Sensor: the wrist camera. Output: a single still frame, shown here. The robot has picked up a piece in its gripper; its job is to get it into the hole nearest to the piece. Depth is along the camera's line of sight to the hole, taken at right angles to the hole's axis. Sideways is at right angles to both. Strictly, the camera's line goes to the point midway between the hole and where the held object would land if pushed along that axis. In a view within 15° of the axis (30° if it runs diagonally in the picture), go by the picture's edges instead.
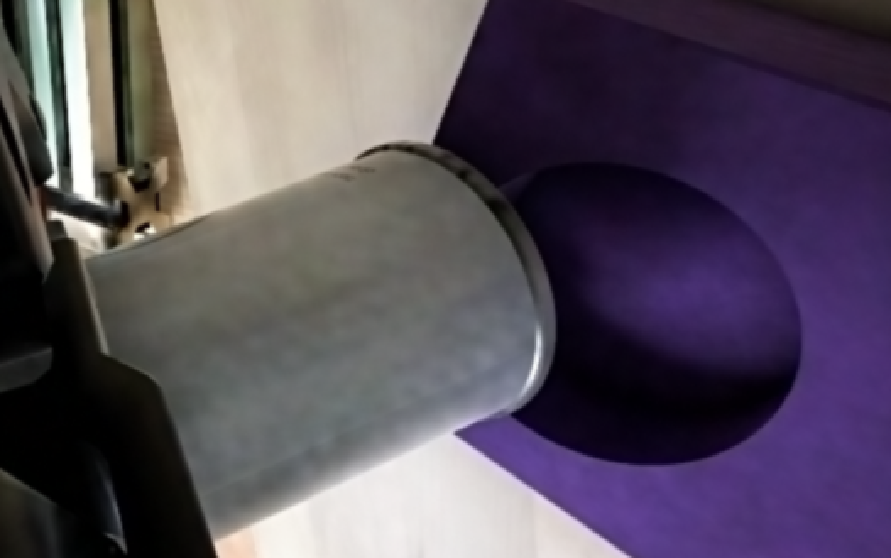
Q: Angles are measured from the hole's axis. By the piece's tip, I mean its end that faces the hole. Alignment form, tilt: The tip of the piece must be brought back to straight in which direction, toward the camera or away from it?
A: The tip must be brought back 16° away from the camera.
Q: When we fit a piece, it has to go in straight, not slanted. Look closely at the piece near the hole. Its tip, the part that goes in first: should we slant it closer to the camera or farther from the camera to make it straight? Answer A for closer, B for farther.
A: B
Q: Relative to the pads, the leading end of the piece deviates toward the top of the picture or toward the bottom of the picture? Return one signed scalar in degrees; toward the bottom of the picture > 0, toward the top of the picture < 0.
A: +1
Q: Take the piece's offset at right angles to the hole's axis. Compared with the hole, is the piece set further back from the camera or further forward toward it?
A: Further back
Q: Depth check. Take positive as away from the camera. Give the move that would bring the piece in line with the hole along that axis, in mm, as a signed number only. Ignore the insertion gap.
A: -13
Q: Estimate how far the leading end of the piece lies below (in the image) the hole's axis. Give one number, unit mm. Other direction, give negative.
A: -20
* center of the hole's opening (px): [594, 318]
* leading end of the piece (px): [430, 280]
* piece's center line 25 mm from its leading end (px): [312, 329]
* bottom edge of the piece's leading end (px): [514, 411]
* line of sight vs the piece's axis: 54°
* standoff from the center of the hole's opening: 9 mm
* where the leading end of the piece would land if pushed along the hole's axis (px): [459, 264]
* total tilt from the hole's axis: 17°
